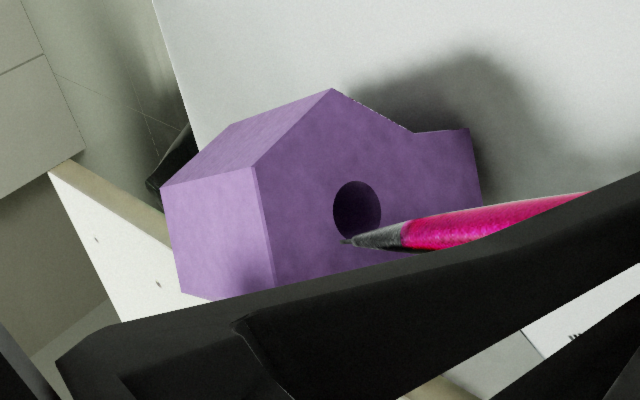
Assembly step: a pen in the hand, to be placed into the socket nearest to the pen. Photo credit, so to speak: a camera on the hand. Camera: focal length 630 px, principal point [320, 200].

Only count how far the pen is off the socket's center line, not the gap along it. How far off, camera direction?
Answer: 6 mm too close to the camera.

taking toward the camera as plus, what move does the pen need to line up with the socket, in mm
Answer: -6 mm

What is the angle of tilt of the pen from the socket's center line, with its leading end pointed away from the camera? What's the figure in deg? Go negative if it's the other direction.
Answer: -1

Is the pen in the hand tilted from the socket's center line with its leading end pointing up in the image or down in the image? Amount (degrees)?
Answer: down, 1 degree

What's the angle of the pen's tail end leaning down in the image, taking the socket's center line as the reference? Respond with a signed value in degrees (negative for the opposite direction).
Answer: -1

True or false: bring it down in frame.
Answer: False

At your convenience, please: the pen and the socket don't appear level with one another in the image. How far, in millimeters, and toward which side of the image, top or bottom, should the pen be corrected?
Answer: Toward the top, 6 mm
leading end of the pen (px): [341, 242]
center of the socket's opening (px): [357, 211]
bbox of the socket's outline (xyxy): [332, 180, 381, 242]
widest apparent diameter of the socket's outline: 62 px
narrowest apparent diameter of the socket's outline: 48 px
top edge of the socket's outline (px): [355, 180]
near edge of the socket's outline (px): [332, 212]
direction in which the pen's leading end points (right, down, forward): [-0.60, 0.10, 0.79]
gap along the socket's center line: 1 mm
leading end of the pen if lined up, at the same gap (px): [360, 211]
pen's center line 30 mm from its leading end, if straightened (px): [447, 238]
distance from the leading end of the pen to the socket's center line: 8 mm
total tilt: 2 degrees
